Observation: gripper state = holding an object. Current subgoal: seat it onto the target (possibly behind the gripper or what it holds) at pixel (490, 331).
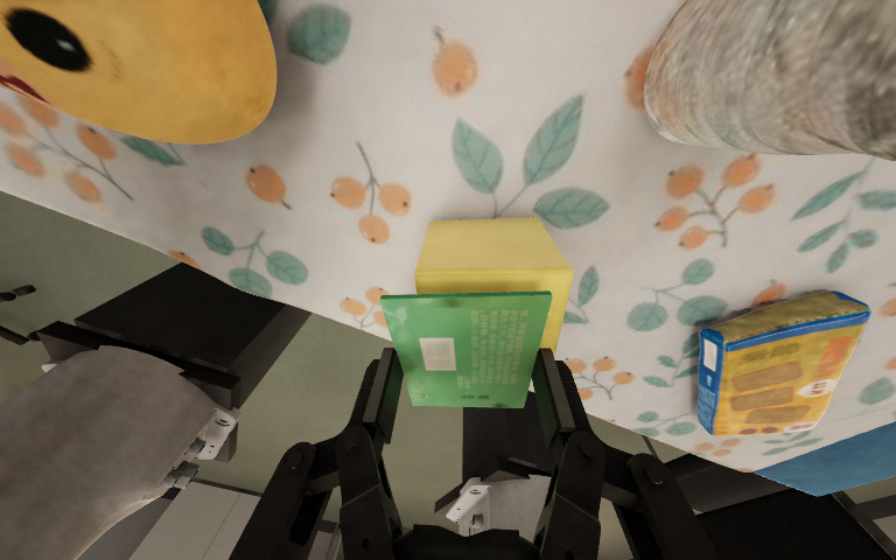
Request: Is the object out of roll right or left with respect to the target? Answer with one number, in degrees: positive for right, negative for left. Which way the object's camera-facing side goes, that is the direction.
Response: 0
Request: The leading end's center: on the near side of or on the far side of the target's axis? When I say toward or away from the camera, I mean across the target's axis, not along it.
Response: Far side
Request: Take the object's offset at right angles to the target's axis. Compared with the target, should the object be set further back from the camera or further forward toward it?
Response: Further forward
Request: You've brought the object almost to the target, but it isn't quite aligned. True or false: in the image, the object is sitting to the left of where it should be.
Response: True
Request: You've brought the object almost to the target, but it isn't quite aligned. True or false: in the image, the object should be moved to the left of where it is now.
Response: False
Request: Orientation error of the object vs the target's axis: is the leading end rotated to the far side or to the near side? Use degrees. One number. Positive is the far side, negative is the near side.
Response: -7
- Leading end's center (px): [465, 359]
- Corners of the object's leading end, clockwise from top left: [378, 292], [550, 290], [522, 403], [413, 401]
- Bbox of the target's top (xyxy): [412, 271, 576, 376]
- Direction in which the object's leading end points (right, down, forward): [0.05, -0.64, 0.76]
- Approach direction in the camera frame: [0.06, -0.54, 0.84]
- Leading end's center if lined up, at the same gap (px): [491, 343]
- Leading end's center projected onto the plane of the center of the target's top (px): [465, 347]
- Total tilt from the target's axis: 7 degrees
